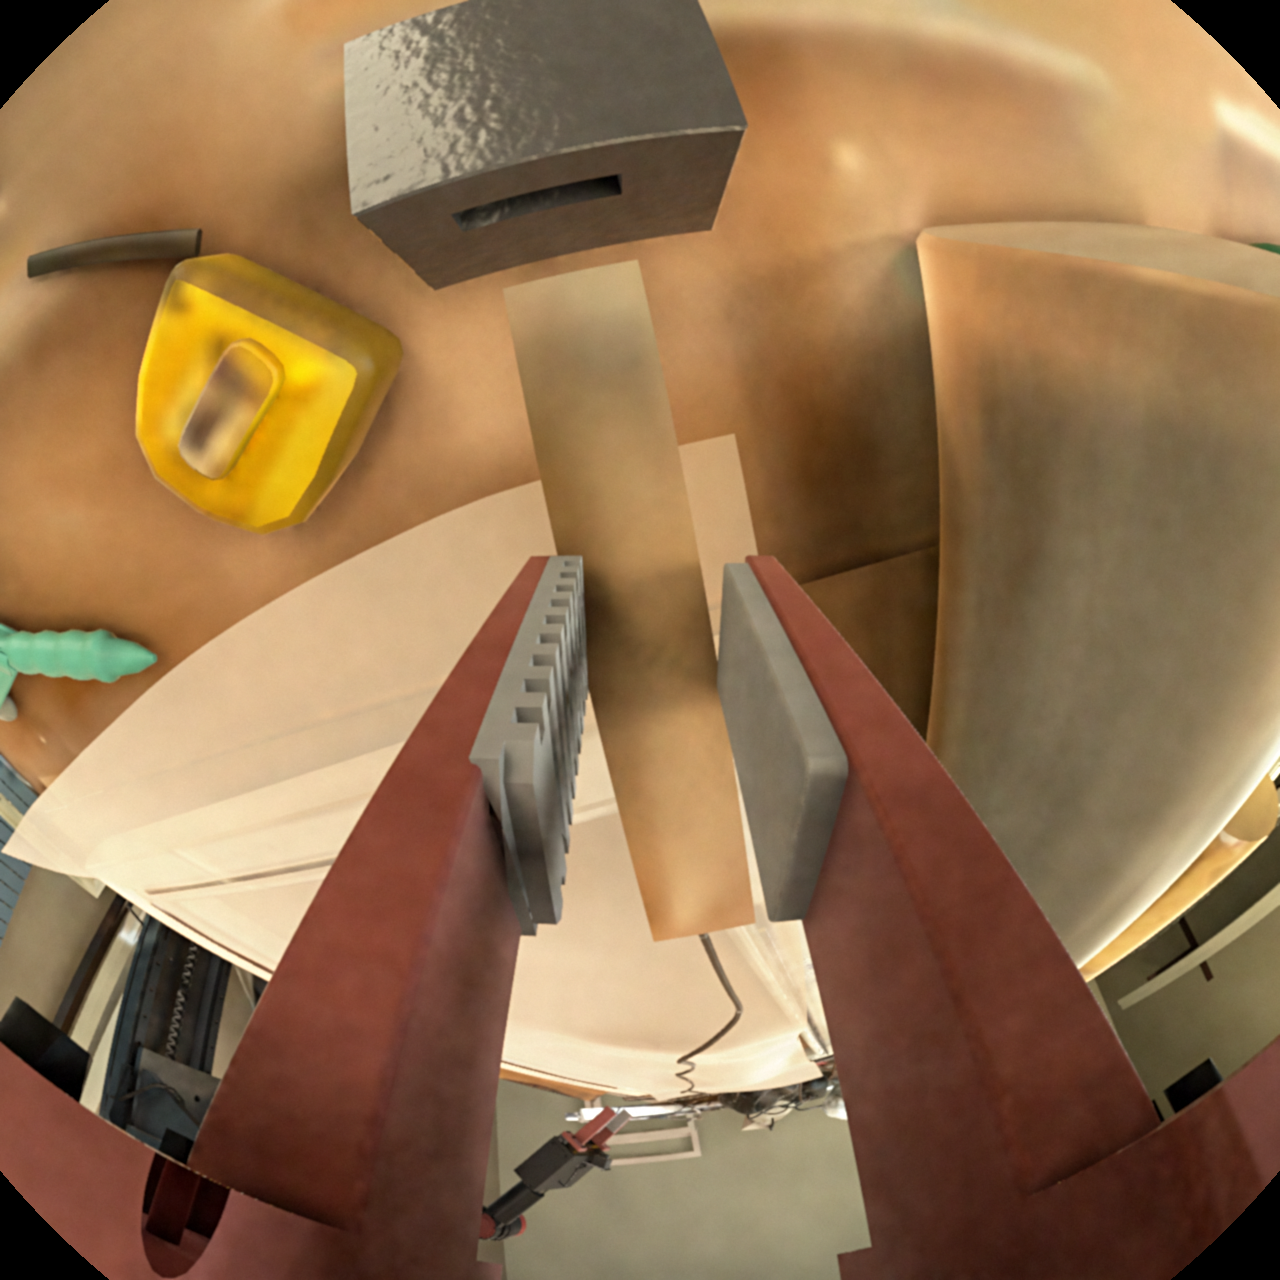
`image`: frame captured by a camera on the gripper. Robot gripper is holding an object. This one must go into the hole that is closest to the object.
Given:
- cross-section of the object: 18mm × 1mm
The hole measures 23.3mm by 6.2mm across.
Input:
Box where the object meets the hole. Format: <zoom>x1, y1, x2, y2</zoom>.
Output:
<zoom>140, 0, 880, 740</zoom>
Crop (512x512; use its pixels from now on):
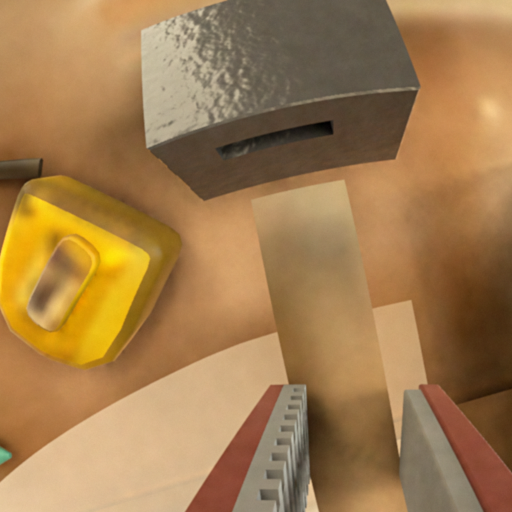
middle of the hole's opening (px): (275, 139)
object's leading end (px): (297, 189)
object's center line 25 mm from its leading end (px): (322, 311)
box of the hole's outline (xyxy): [214, 119, 333, 160]
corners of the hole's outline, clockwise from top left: (214, 148), (333, 119), (333, 134), (223, 160)
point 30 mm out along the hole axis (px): (303, 274)

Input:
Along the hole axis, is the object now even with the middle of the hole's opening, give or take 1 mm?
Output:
no
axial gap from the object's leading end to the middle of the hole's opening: 13 mm
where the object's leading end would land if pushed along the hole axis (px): (286, 136)
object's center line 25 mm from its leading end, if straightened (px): (323, 311)

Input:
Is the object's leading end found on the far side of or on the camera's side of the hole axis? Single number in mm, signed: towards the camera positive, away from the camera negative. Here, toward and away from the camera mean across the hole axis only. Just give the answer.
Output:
0

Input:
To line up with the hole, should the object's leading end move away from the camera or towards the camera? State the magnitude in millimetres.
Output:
0 mm

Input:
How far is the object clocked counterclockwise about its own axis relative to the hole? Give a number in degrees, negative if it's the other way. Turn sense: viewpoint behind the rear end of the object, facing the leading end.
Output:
0

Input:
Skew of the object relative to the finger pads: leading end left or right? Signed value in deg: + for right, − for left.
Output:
-11

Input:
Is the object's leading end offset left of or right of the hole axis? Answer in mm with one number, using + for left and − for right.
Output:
-2

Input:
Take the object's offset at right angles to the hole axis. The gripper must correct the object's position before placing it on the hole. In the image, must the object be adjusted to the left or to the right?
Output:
To the left
